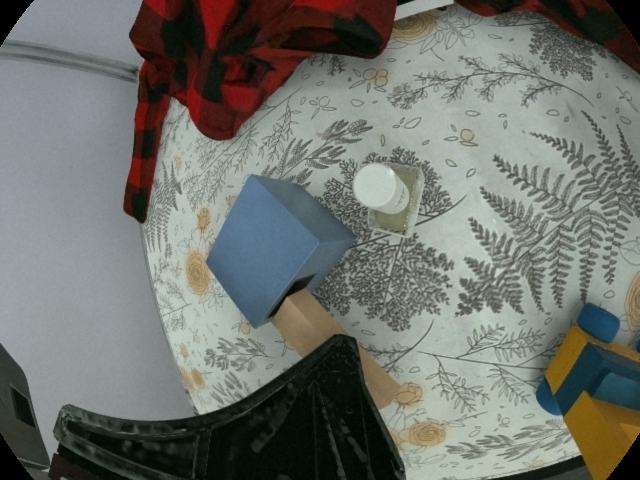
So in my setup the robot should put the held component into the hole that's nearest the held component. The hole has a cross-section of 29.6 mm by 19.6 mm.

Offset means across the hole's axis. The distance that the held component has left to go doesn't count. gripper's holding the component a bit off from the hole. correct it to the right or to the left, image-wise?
to the right
